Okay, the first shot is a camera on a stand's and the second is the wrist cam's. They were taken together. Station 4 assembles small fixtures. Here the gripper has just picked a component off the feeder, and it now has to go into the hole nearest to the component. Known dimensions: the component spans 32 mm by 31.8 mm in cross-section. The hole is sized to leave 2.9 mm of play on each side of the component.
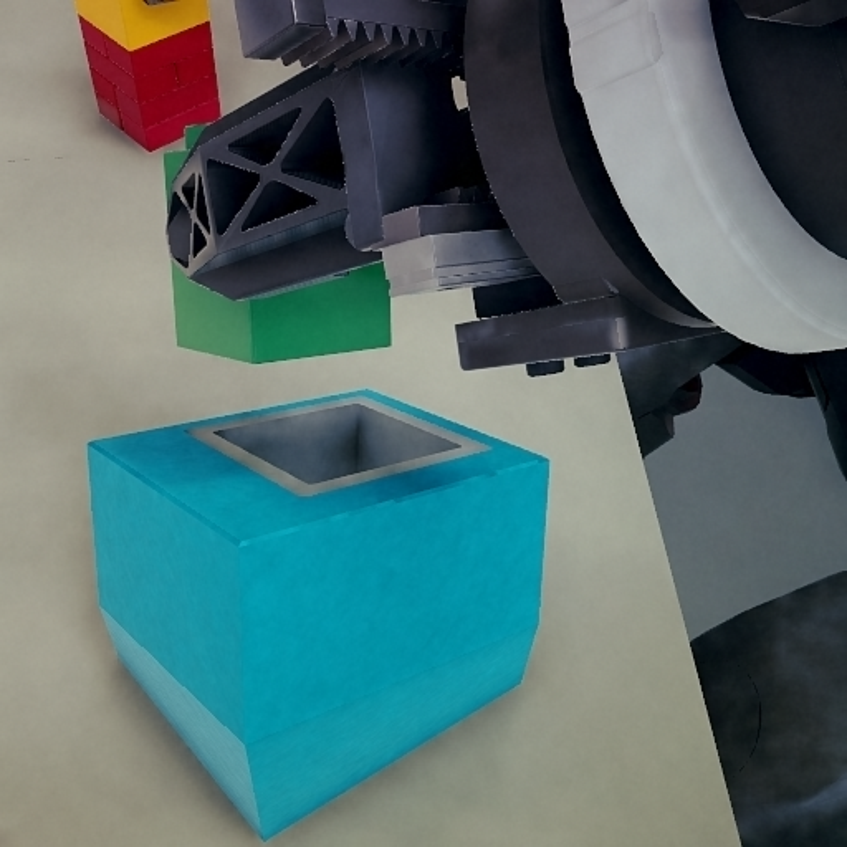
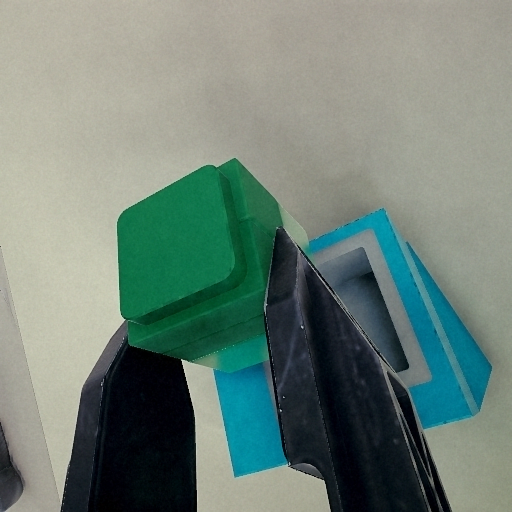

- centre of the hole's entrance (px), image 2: [325, 325]
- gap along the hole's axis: 19.1 mm
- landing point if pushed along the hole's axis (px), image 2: [295, 311]
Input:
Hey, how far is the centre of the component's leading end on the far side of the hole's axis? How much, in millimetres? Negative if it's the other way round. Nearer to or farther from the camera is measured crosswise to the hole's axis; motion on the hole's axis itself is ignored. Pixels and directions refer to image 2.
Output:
10.8
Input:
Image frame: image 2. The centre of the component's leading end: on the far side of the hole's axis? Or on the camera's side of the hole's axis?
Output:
far side
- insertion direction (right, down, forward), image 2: [0.48, 0.27, 0.84]
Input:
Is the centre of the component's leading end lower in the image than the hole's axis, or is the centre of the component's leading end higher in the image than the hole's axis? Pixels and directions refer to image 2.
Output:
higher
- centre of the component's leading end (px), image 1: [283, 346]
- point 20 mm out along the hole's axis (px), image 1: [336, 344]
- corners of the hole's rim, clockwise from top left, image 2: [257, 291], [363, 245], [410, 368], [287, 406]
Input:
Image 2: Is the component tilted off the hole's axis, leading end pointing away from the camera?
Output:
no
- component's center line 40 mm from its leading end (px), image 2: [178, 246]
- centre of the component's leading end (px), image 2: [267, 300]
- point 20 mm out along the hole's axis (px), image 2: [299, 315]
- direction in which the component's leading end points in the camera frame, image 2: [0.47, 0.36, 0.80]
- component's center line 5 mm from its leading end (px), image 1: [282, 322]
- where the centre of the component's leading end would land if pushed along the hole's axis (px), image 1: [284, 436]
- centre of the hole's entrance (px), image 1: [336, 439]
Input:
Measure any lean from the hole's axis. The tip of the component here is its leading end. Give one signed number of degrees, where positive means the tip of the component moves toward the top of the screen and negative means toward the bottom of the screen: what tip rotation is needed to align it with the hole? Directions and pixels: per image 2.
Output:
5
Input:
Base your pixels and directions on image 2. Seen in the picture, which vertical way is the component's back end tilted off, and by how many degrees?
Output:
Up, 5°
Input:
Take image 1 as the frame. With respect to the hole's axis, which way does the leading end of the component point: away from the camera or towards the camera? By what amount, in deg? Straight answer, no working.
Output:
towards, 5°
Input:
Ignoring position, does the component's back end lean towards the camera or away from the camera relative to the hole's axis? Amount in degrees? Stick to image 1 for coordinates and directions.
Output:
away, 5°
